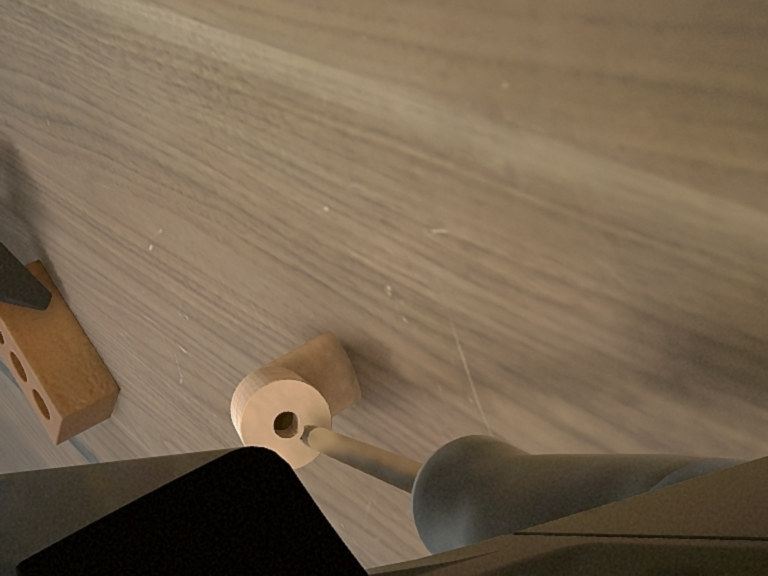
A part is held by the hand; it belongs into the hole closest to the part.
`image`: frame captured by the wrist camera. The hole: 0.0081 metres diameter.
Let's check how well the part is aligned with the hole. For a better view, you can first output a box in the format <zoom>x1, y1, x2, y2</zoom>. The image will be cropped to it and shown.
<zoom>250, 370, 350, 470</zoom>
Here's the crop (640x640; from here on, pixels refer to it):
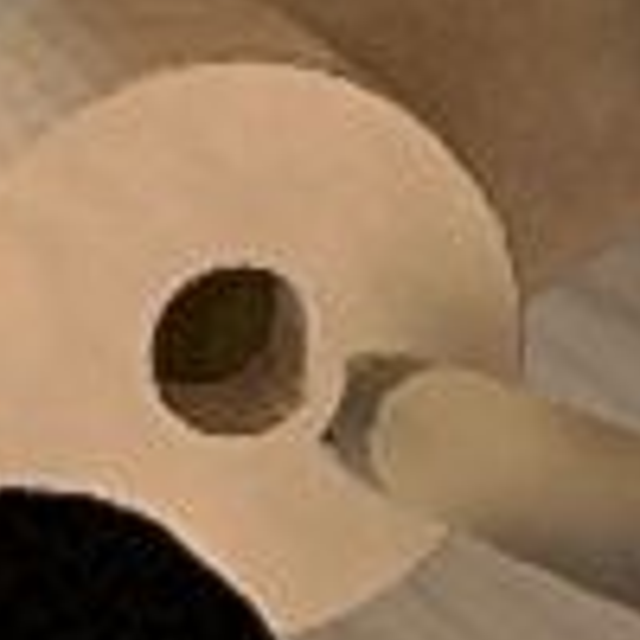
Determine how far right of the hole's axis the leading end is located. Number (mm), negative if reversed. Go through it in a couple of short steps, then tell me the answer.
Leading end at [362, 409], hole at [236, 351]
Gap along the axis ≈ 1.6 mm
Pushed straight in, it lands at [356, 402]
Its miss has a component of 119.9 px right
Scale that way ≈ 21.15 px/mm
Offset = 119.9 / 21.15 = 5.7 mm
Final answer: +5.7
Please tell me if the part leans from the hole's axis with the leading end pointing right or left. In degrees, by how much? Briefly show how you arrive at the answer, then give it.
Leading end at [362, 409]
30 mm back along its center line: [550, 485]
If it were straight, that would be at [487, 545]
The difference has a component of 64.3 px right
At about 23.62 px/mm, that's 64.3 / 23.62 = 2.7 mm
Its rear end leans asin(2.7 / 30) = 5° that way, so its leading end points left
Final answer: Left, 5°
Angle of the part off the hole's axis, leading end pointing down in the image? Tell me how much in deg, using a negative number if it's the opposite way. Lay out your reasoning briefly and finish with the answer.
Leading end at [362, 409]
30 mm back along its center line: [550, 485]
If it were straight, that would be at [487, 545]
The difference has a component of 55.3 px up in the image
At about 23.91 px/mm, that's 55.3 / 23.91 = 2.3 mm
Its rear end leans asin(2.3 / 30) = 4° that way, so its leading end points down in the image
Final answer: +4
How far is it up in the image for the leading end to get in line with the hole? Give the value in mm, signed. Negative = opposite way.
+2.7
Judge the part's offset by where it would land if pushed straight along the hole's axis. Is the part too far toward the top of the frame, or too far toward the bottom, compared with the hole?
Too far toward the bottom
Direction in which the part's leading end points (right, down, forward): [-0.35, 0.05, 0.94]
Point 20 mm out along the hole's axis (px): [306, 434]
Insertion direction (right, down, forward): [-0.26, -0.02, 0.96]
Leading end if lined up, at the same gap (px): [241, 357]
